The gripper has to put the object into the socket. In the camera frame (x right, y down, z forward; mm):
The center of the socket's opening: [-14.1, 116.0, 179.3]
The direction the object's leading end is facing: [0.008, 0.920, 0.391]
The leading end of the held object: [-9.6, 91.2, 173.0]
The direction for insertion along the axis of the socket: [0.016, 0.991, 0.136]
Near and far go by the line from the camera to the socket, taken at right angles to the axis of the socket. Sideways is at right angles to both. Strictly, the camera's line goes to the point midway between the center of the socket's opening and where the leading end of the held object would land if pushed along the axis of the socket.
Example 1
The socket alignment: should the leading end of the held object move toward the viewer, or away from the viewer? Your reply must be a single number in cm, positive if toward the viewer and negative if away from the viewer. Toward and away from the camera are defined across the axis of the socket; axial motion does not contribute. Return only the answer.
-0.33
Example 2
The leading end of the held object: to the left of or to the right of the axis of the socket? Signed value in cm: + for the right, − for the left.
0.46
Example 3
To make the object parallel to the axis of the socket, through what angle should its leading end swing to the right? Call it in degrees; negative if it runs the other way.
-1
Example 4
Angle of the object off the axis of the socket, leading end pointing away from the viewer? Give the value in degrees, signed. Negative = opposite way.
15
